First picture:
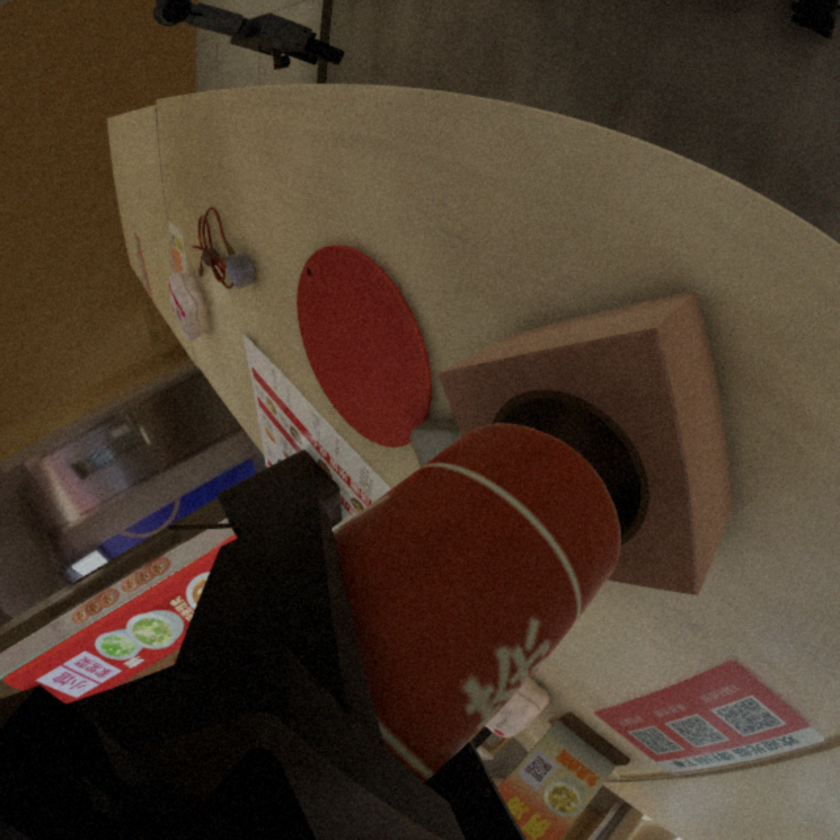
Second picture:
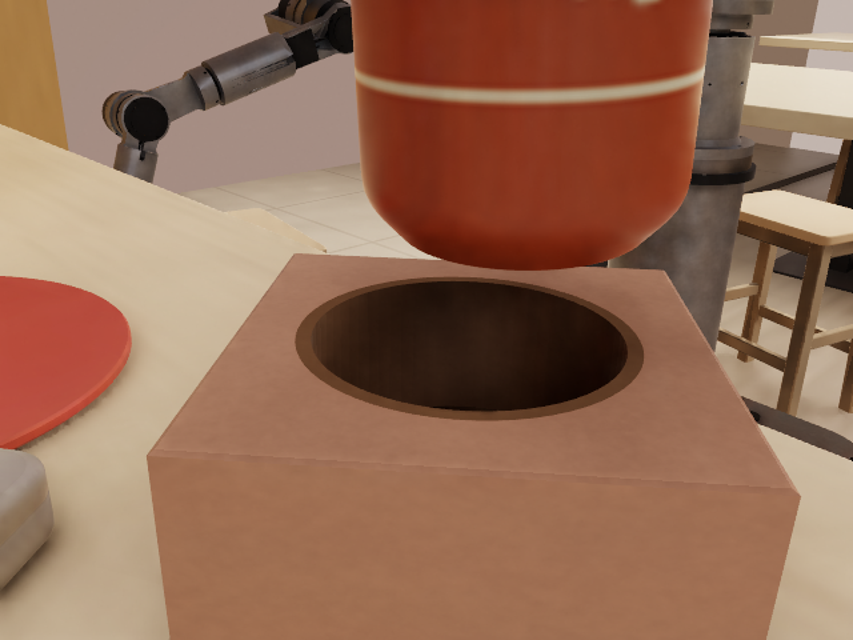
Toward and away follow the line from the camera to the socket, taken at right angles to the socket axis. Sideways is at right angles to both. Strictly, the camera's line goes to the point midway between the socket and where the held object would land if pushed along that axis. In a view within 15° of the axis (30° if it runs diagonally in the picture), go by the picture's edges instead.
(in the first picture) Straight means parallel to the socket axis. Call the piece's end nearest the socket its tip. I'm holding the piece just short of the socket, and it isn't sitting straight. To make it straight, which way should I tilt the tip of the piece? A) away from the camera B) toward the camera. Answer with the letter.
A

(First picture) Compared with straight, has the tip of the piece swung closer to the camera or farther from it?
closer

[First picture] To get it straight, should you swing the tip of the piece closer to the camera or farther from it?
farther

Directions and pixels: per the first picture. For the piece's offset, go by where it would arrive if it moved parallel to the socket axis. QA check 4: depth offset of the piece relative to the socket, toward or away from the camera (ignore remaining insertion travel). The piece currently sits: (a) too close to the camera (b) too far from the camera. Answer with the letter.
a
